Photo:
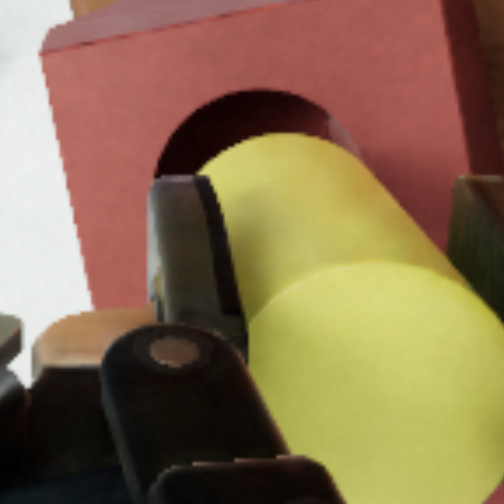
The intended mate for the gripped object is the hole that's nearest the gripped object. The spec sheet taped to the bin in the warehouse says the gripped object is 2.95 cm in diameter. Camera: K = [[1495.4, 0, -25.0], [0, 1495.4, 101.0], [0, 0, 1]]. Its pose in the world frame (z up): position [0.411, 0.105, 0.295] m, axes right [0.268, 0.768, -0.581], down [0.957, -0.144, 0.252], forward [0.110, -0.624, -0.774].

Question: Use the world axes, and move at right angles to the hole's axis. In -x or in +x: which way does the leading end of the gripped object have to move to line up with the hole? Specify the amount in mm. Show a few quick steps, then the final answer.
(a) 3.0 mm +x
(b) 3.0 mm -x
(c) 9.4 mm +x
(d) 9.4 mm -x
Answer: Move right ≈ -1.5 mm, along [0.27, 0.82, -0.51]
Move down in the image ≈ -2.7 mm, along [0.96, -0.23, 0.14]
x: -1.5 × 0.27 + -2.7 × 0.96 = -3.0 mm
Answer: b

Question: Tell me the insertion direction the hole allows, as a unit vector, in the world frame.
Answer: [0.00, -0.53, -0.85]

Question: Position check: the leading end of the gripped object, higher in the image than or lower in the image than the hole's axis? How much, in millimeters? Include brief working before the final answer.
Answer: Leading end at [282, 239], hole at [259, 193]
Gap along the axis ≈ 17.6 mm
Pushed straight in, it lands at [268, 212]
Its miss has a component of 18.3 px down in the image
Scale that way ≈ 6.67 px/mm
Offset = 18.3 / 6.67 = 2.7 mm
Answer: Lower, 2.7 mm

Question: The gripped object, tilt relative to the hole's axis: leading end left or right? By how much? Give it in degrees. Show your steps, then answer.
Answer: Leading end at [282, 239]
50 mm back along its center line: [353, 373]
If it were straight, that would be at [338, 351]
The difference has a component of 16.6 px right
At about 9.92 px/mm, that's 16.6 / 9.92 = 1.7 mm
Its back end leans asin(1.7 / 50) = 2° that way, so its leading end points left
Answer: Left, 2°

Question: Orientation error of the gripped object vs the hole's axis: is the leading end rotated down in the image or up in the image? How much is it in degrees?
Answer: Up, 3°

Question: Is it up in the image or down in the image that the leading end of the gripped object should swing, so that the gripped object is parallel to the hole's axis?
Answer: Down
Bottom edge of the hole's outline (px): [256, 296]
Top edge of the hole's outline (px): [262, 88]
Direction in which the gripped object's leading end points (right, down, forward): [0.05, -0.18, 0.98]
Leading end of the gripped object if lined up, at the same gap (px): [272, 219]
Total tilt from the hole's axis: 3°
